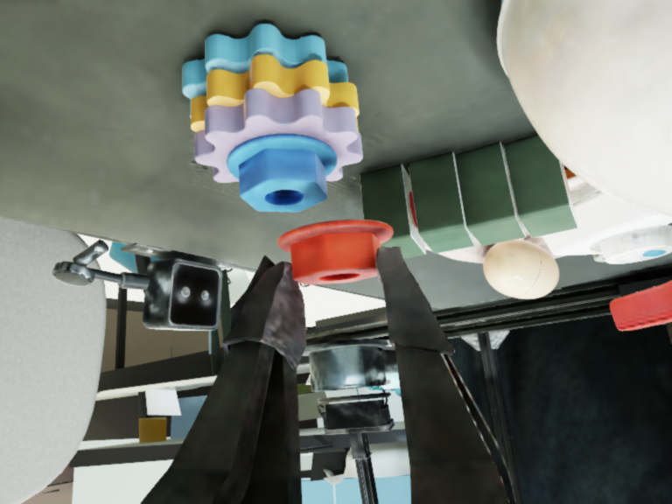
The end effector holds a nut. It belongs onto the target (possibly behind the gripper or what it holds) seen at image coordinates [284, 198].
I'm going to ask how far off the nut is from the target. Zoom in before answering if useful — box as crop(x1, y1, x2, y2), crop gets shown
crop(180, 0, 480, 300)
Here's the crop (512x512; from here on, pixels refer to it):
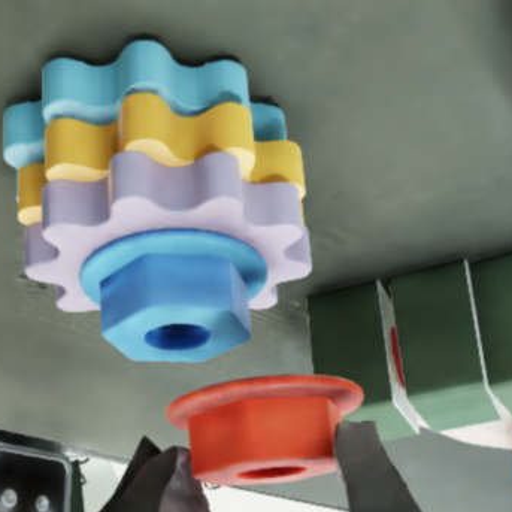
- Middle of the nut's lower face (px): (264, 400)
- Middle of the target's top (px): (178, 338)
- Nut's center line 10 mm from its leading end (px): (269, 456)
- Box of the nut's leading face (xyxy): [165, 372, 362, 422]
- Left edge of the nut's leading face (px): (165, 408)
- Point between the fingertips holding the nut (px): (263, 430)
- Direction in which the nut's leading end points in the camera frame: [-0.10, -0.97, 0.20]
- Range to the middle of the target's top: 15.4 cm
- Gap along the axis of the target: 13.5 mm
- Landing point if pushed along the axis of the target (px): (257, 329)
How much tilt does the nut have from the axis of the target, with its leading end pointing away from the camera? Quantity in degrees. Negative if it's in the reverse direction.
-5
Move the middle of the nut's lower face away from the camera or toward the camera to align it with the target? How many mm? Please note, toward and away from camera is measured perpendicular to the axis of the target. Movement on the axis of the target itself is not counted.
1.9 mm away
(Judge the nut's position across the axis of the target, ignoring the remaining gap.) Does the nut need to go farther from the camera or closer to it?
Farther from the camera, by 1.9 mm.
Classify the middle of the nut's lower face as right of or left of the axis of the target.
Right
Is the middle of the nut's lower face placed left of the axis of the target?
No
